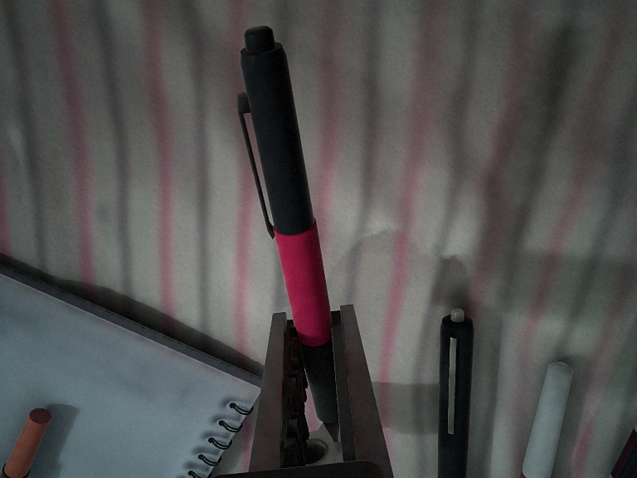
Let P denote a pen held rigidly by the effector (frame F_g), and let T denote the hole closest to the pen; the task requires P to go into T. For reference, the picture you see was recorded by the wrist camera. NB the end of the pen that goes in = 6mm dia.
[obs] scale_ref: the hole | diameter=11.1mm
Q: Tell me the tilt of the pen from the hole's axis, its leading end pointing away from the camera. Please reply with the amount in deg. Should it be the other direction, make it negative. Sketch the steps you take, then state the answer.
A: If it were straight, the pen would be seen about 50° from end-on
It's seen about 34° from end-on
Its rear end leans 50 - 34 = 16° nearer to the camera, so its leading end points further from the camera
Answer: +16
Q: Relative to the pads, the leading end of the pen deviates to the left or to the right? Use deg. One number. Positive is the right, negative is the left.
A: +1
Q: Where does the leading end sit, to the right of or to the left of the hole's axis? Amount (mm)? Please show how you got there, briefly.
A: Leading end at [335, 439], hole at [309, 451]
Gap along the axis ≈ 0.7 mm
Pushed straight in, it lands at [335, 441]
Its miss has a component of 27.8 px to the right
Scale that way ≈ 2.92 px/mm
Offset = 27.8 / 2.92 = 9.5 mm
Answer: 9.5 mm right
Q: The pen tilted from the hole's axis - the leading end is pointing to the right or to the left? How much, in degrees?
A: 0 degrees
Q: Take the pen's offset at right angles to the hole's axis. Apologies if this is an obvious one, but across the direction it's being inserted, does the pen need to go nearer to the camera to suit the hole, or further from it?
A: nearer
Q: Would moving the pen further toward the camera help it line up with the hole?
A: Yes
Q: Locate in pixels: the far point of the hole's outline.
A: [307, 440]
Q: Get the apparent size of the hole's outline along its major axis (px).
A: 33
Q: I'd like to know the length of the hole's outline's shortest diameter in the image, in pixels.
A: 23
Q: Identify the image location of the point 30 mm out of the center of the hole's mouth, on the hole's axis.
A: [293, 378]
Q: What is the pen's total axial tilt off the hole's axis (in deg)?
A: 16
